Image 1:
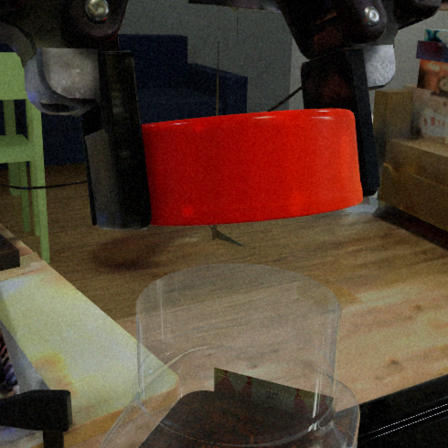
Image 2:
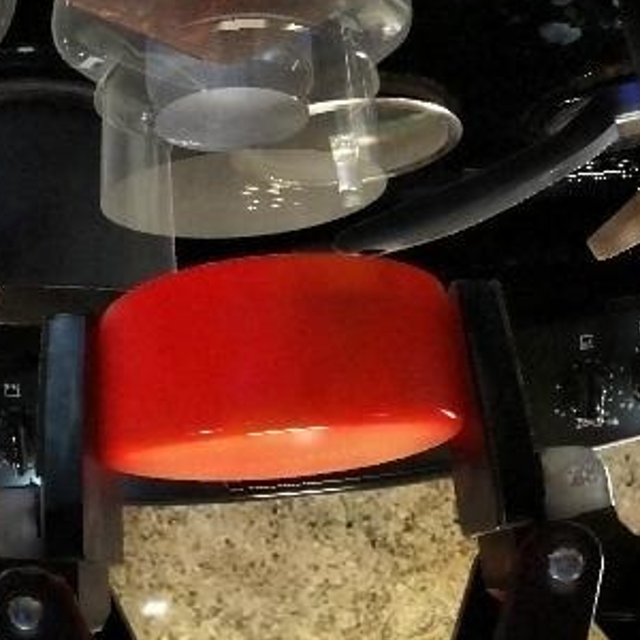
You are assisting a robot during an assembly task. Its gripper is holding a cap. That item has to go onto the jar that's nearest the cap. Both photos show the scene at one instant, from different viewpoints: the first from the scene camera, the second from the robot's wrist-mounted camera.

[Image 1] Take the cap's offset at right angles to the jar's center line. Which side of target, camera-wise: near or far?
Far.
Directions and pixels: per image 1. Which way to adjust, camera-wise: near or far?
Near.
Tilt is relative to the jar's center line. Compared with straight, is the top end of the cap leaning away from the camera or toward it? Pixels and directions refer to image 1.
Away
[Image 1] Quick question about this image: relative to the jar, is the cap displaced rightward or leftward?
It's displaced rightward.
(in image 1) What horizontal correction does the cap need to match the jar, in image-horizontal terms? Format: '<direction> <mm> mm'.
left 1 mm
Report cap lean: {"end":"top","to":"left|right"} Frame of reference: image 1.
{"end":"top","to":"left"}
